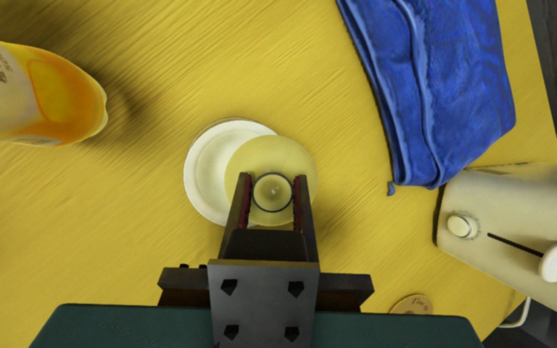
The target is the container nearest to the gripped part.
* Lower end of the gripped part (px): (271, 182)
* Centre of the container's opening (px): (242, 176)
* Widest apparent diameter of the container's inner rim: 108 px
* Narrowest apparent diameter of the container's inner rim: 103 px
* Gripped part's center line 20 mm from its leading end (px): (272, 188)
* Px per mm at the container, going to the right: 1.2
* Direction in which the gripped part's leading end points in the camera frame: [-0.05, -0.20, 0.98]
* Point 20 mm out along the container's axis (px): (245, 182)
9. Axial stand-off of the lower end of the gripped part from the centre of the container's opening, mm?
Unclear when looking along the axis: probably 5 to 24 mm. A look from the side would help.
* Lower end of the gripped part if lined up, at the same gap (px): (244, 179)
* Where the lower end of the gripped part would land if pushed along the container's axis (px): (269, 179)
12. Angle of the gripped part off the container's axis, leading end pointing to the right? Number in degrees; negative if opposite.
11.8
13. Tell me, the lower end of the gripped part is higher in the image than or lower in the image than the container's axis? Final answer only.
Lower
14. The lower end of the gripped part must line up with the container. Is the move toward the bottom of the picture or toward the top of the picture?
Up
